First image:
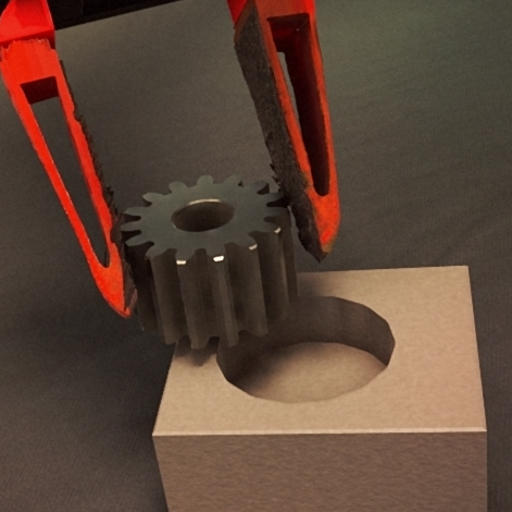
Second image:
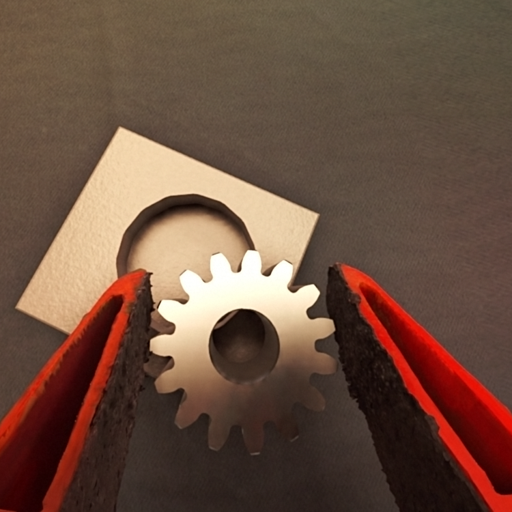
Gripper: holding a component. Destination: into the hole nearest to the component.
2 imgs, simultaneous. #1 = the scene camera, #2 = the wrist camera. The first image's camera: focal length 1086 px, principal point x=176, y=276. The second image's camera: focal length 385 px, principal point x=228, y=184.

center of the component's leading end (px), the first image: x=216, y=300
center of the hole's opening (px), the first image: x=304, y=345
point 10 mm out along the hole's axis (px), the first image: x=300, y=312
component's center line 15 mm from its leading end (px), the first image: x=208, y=250
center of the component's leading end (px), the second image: x=238, y=333
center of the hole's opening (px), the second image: x=186, y=261
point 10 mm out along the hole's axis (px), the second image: x=184, y=259
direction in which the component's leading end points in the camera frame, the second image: [-0.02, 0.27, 0.96]
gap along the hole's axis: 6.3 mm
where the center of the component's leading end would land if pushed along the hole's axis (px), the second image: x=237, y=331
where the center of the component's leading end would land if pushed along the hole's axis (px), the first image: x=219, y=320
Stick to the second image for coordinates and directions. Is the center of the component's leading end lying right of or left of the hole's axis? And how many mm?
15.8 mm right
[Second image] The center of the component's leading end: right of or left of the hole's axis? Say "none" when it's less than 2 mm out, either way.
right
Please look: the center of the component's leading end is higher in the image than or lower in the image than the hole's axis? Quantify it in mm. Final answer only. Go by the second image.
20.6 mm lower
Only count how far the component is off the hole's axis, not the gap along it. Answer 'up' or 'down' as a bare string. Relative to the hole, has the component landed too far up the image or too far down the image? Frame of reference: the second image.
down
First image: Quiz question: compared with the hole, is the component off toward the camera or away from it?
Away from it
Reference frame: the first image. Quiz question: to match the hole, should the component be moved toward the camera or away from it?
Toward it
